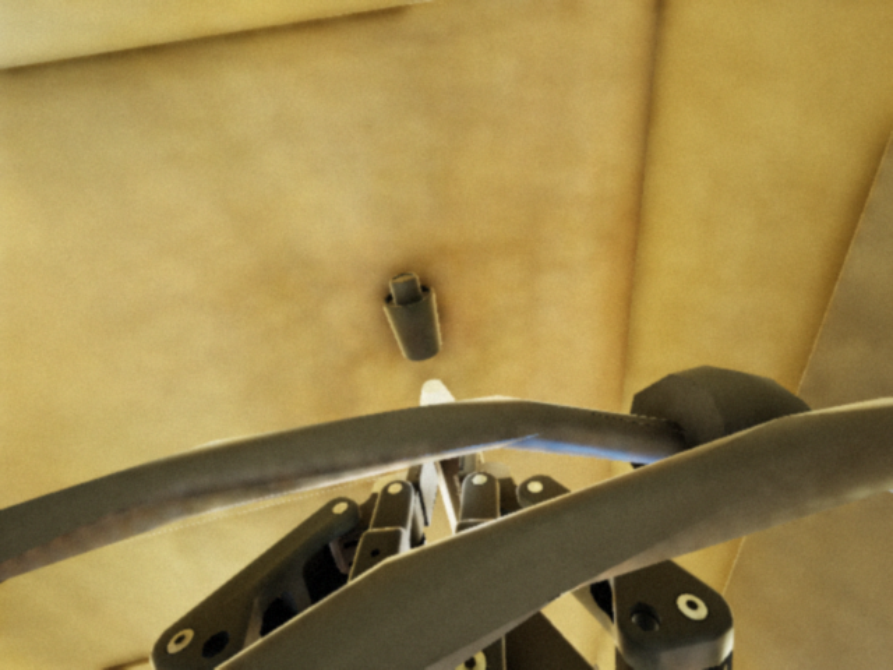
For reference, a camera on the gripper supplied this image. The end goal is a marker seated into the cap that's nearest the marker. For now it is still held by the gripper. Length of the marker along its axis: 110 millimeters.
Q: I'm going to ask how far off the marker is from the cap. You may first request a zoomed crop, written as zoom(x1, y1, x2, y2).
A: zoom(330, 280, 470, 420)
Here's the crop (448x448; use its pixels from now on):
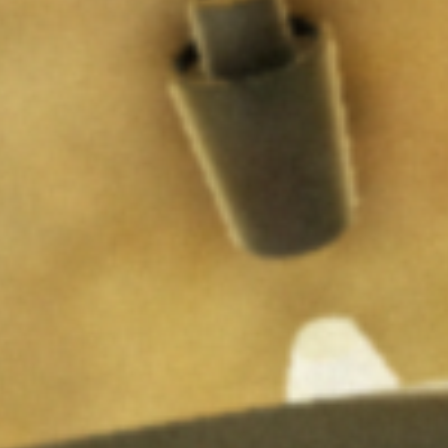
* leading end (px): (326,339)
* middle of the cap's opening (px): (294,221)
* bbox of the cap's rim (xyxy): [235, 190, 353, 256]
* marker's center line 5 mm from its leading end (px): (334,370)
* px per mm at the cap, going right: 8.3
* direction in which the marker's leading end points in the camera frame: [-0.17, -0.82, -0.55]
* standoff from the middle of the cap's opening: 12 mm
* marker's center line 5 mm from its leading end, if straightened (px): (335,372)
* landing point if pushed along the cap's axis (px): (304,258)

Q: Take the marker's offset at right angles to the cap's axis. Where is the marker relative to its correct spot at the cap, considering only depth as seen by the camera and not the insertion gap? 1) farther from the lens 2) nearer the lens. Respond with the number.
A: 2

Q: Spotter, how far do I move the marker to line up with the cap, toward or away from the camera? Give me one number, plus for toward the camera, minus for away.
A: -9 mm

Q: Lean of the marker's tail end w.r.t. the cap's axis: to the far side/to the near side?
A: far side

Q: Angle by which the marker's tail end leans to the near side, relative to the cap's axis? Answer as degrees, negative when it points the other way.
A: -5
